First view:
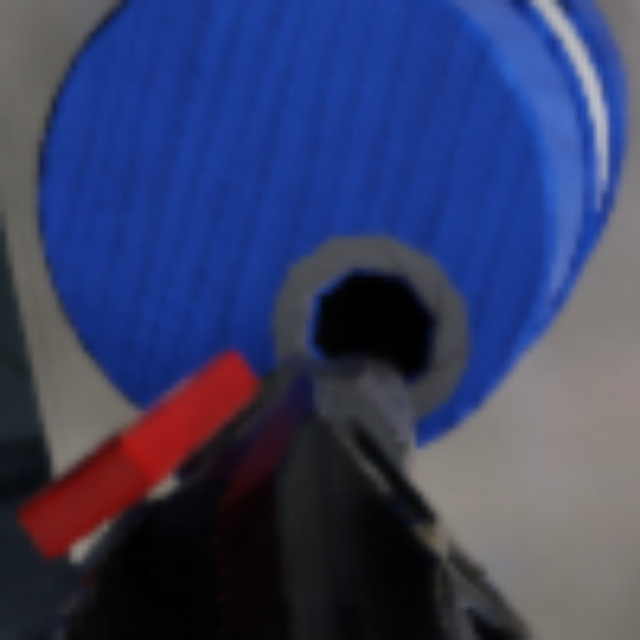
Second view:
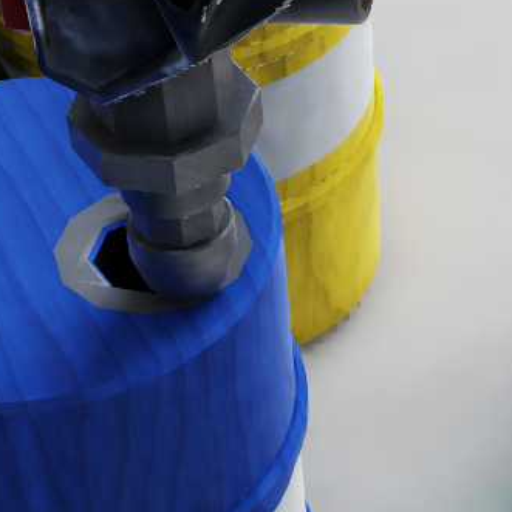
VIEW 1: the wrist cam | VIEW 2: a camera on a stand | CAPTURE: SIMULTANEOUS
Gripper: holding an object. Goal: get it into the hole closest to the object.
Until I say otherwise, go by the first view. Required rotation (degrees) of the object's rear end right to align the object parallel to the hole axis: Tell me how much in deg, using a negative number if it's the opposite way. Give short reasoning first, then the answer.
Leading end at (366, 398)
50 mm back along its center line: (224, 560)
If it were straight, that would be at (231, 565)
The difference has a component of 6.7 px left
At about 11.3 px/mm, that's 6.7 / 11.3 = 0.6 mm
Its rear end leans asin(0.6 / 50) = 1° that way, so its leading end points right
Final answer: 1
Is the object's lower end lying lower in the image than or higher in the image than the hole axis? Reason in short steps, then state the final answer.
Leading end at (366, 398), hole at (370, 333)
Gap along the axis ≈ 1.0 mm
Pushed straight in, it lands at (368, 395)
Its miss has a component of 62.0 px down in the image
Scale that way ≈ 8.75 px/mm
Offset = 62.0 / 8.75 = 7.1 mm
Final answer: lower
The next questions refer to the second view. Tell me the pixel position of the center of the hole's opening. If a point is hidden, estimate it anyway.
(153, 247)
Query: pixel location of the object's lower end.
(187, 272)
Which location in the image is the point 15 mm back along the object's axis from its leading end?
(172, 166)
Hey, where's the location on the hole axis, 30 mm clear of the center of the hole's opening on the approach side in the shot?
(124, 28)
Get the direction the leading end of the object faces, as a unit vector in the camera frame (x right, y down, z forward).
[0.05, 0.69, 0.73]
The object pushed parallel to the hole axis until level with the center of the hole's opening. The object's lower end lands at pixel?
(187, 279)
